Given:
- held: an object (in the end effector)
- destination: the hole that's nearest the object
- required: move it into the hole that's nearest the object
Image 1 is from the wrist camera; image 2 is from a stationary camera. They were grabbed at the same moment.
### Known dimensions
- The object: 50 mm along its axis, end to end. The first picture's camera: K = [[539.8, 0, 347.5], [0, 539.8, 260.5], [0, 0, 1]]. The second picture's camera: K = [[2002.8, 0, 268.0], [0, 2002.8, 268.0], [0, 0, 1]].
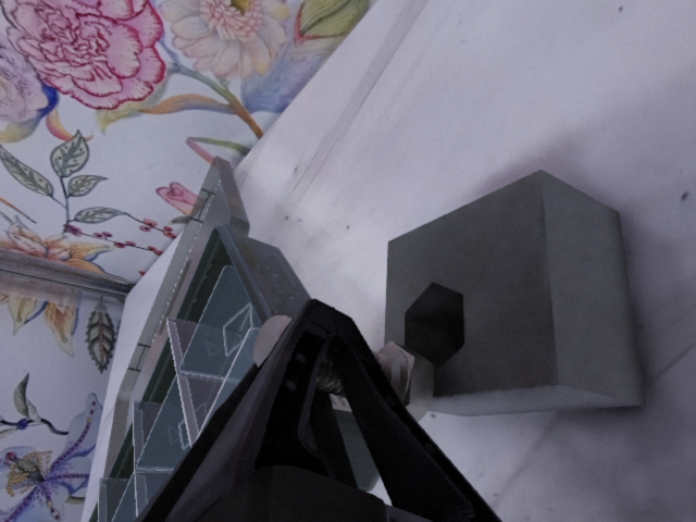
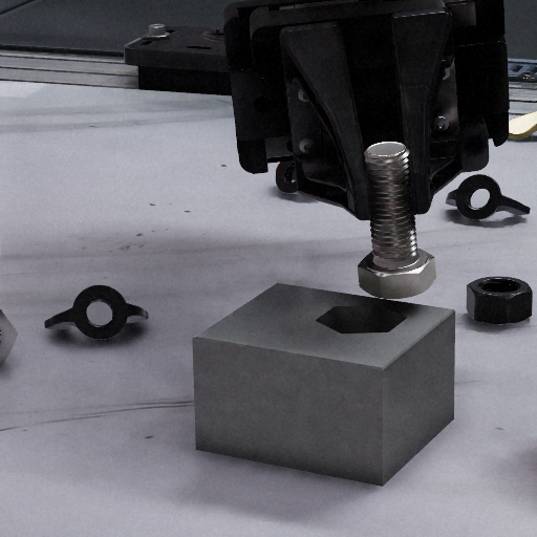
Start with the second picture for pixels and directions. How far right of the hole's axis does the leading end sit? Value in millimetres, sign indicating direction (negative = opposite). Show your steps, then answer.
Leading end at (398, 285), hole at (361, 319)
Gap along the axis ≈ 6.1 mm
Pushed straight in, it lands at (398, 302)
Its miss has a component of 37.0 px right
Scale that way ≈ 2.95 px/mm
Offset = 37.0 / 2.95 = 12.5 mm
=> 12.5
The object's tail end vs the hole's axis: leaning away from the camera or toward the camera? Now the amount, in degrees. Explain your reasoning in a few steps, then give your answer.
If it were straight, the object would be seen about 71° from end-on
It's seen about 65° from end-on
Its tail end leans 71 - 65 = 6° toward the camera, so its leading end points away from the camera
=> toward, 6 degrees
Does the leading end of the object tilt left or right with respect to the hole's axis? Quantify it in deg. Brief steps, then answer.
Leading end at (398, 285)
50 mm back along its center line: (386, 149)
If it were straight, that would be at (398, 143)
The difference has a component of 12.5 px left
At about 3.01 px/mm, that's 12.5 / 3.01 = 4.2 mm
Its tail end leans asin(4.2 / 50) = 5° that way, so its leading end points right
=> right, 5 degrees
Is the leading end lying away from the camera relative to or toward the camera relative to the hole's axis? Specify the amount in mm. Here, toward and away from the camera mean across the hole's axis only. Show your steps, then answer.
The second picture: leading end at (398, 285), hole at (361, 319)
The first picture: leading end at (407, 391), hole at (432, 327)
Let g be the gap along the axis, d the offset away from the second picture's camera, and s the offset to the right in the second picture
s ≈ 12.5 mm
In the second picture it looks 11.6 mm out along the axis: 0.94 g + 0.34 d = 11.6
In the first picture it looks 2.6 mm out along the axis: 0.75 g - 0.46 d + 0.47 s = 2.6
Solving: g = 6.1 mm, d = 17.1 mm
=> away, 17.1 mm
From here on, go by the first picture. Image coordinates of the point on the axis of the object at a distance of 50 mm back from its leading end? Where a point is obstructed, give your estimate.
(266, 340)
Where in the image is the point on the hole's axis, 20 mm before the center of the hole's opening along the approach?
(383, 314)
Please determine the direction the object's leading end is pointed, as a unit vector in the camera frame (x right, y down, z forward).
[0.78, 0.38, 0.49]
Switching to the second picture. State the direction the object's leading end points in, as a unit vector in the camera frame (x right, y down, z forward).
[0.11, 0.91, 0.41]
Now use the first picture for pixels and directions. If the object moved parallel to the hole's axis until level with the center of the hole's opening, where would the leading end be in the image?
(422, 394)
